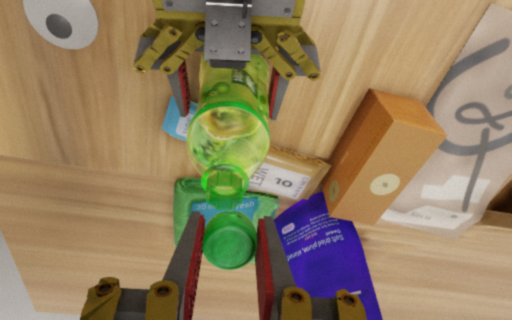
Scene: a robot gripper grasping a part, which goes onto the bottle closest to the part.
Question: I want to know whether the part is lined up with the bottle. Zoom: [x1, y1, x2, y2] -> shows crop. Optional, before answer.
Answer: [170, 140, 300, 270]
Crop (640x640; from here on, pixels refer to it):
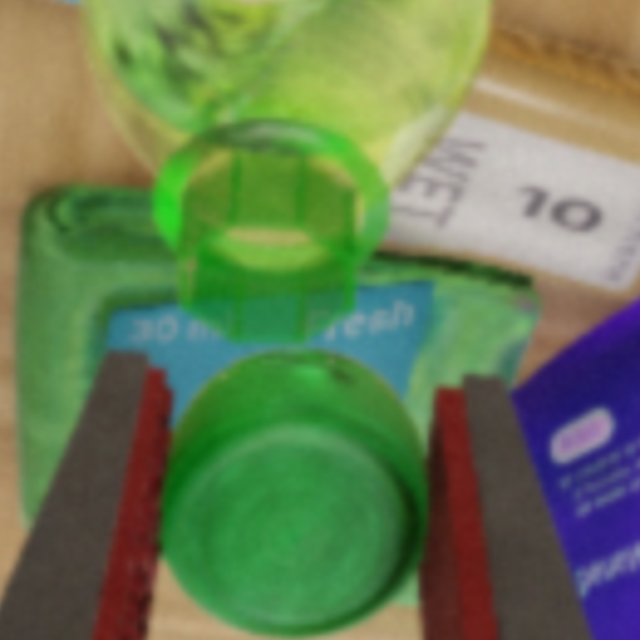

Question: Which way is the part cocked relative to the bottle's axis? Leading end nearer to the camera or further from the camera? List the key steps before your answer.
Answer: If it were straight, the part would be seen about 52° from end-on
It's seen about 32° from end-on
Its tail end leans 52 - 32 = 20° nearer to the camera, so its leading end points further from the camera
Answer: further

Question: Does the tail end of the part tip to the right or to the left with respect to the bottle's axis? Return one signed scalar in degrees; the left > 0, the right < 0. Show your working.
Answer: Leading end at [296, 452]
10 mm back along its center line: [295, 500]
If it were straight, that would be at [293, 523]
The difference has a component of 0.6 px to the right
At about 8.94 px/mm, that's 0.6 / 8.94 = 0.1 mm
Its tail end leans asin(0.1 / 10) = 1° that way, so its leading end points to the left
Answer: -1
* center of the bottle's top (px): [266, 284]
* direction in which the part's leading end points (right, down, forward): [-0.06, -0.34, 0.94]
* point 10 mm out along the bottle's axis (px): [262, 343]
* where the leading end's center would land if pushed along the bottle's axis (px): [304, 289]
